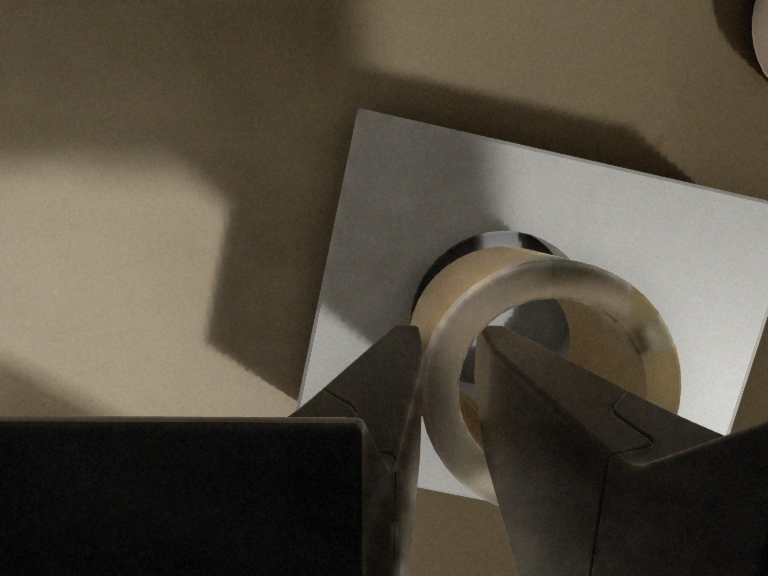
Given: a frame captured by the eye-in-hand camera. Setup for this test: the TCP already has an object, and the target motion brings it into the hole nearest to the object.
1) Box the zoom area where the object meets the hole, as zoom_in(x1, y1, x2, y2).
zoom_in(270, 120, 660, 510)
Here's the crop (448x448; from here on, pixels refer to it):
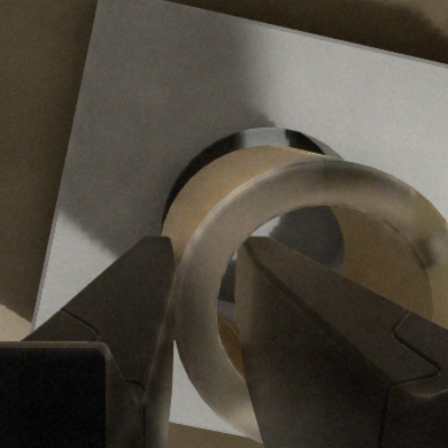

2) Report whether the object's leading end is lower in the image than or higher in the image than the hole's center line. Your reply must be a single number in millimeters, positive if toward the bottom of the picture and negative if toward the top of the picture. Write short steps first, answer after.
Leading end at (267, 253), hole at (265, 231)
Gap along the axis ≈ 11.5 mm
Pushed straight in, it lands at (256, 239)
Its miss has a component of 7.4 px toward the bottom of the picture
Scale that way ≈ 4.94 px/mm
Offset = 7.4 / 4.94 = 1.5 mm
Answer: 1.5

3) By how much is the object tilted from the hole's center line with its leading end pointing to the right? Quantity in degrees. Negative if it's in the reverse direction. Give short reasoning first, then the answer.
Leading end at (267, 253)
10 mm back along its center line: (278, 265)
If it were straight, that would be at (279, 268)
The difference has a component of 0.7 px to the left
At about 5.85 px/mm, that's 0.7 / 5.85 = 0.1 mm
Its back end leans asin(0.1 / 10) = 1° that way, so its leading end points to the right
Answer: 1

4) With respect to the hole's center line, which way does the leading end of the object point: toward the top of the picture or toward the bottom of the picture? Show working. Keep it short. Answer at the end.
Leading end at (267, 253)
10 mm back along its center line: (278, 265)
If it were straight, that would be at (279, 268)
The difference has a component of 3.7 px toward the top of the picture
At about 5.68 px/mm, that's 3.7 / 5.68 = 0.7 mm
Its back end leans asin(0.7 / 10) = 4° that way, so its leading end points toward the bottom of the picture
Answer: down
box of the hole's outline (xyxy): [162, 128, 369, 331]
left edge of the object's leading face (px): (159, 254)
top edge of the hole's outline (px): (269, 127)
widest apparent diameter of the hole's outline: 211 px
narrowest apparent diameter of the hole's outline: 201 px
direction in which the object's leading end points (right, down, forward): [-0.01, -0.11, 0.99]
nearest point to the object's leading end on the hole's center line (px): (277, 246)
